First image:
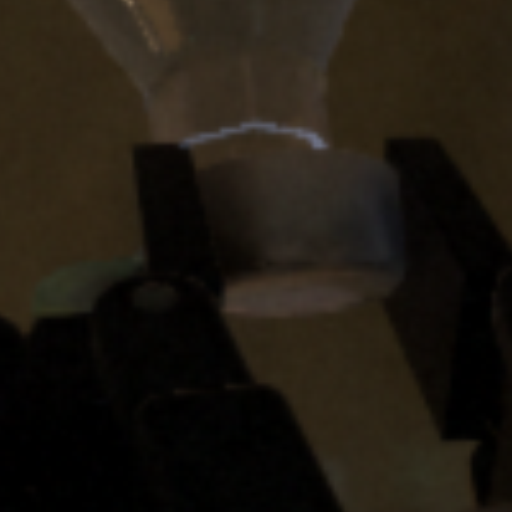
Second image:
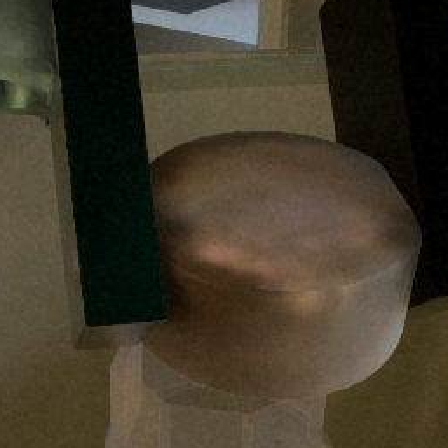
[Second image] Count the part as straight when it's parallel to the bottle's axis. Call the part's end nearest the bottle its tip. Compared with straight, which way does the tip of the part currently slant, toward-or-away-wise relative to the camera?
Away from the camera
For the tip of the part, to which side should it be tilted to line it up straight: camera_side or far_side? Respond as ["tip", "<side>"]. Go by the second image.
["tip", "camera_side"]
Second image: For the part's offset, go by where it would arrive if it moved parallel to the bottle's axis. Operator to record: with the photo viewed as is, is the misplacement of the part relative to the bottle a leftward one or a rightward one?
Rightward
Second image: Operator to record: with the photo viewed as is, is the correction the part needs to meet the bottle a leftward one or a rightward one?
Leftward
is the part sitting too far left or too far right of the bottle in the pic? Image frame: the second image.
too far right
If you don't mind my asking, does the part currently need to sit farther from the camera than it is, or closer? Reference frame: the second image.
closer
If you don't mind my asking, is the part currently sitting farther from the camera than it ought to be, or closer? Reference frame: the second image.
farther
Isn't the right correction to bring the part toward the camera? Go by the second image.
Yes
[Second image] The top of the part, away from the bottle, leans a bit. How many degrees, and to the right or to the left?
2° to the right
